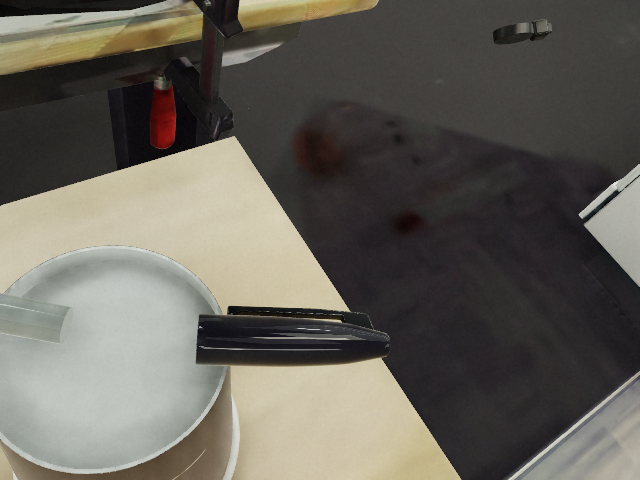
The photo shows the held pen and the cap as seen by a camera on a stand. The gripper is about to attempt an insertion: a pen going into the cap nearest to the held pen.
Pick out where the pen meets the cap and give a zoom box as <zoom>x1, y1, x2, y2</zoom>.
<zoom>0, 160, 320, 480</zoom>
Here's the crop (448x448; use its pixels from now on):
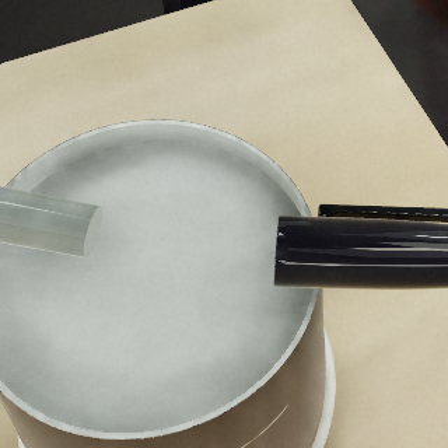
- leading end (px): (93, 231)
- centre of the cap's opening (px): (275, 250)
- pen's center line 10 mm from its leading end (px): (31, 220)
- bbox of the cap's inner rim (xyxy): [273, 222, 277, 280]
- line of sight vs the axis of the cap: 90°
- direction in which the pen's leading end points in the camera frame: [0.96, 0.22, 0.18]
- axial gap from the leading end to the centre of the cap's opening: 30.6 mm
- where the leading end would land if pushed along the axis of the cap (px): (276, 237)
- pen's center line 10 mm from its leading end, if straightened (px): (29, 229)

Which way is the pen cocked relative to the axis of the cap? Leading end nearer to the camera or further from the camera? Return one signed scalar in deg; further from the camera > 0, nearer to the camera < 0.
0

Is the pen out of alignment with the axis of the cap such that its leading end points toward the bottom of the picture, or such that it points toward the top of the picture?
down

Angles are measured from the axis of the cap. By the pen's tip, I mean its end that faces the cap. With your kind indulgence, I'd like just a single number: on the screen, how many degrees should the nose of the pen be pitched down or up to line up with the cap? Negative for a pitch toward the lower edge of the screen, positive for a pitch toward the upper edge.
+9°
